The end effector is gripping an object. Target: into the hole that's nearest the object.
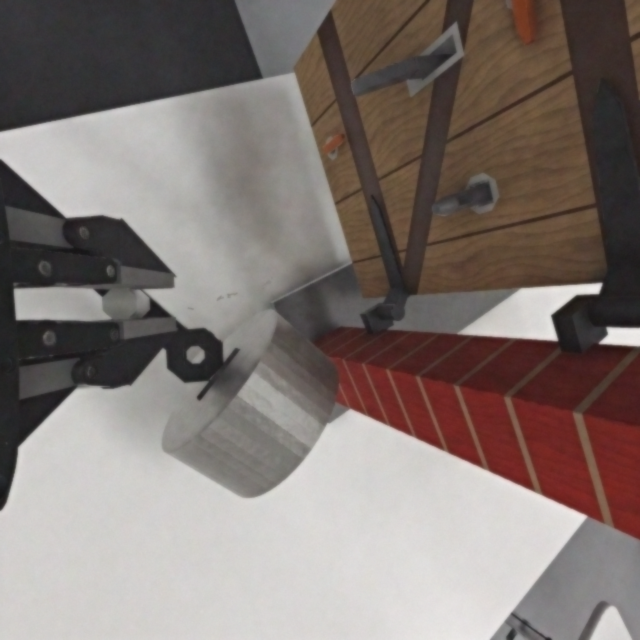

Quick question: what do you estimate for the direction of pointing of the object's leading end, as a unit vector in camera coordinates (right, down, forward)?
[0.71, 0.68, 0.18]
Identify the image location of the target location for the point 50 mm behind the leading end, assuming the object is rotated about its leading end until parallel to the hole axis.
(126,307)
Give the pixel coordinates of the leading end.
(215,372)
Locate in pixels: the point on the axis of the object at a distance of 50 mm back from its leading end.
(134,302)
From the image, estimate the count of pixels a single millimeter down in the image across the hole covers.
2.1
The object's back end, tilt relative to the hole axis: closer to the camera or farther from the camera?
farther
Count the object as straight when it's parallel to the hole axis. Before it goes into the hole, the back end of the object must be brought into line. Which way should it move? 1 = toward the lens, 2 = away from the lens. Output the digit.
1
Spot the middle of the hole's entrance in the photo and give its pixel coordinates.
(218,373)
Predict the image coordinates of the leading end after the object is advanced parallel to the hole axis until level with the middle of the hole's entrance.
(219,374)
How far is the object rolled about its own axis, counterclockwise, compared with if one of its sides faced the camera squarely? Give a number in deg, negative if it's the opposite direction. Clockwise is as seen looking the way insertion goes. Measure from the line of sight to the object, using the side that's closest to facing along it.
-10
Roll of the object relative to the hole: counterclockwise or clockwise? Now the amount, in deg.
clockwise, 11°
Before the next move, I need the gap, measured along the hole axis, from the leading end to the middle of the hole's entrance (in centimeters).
0.19 cm
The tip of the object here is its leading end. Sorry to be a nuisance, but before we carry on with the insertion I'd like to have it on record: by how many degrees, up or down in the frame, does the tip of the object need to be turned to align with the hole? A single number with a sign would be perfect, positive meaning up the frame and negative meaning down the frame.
+4°
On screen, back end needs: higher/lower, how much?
Lower, 4°
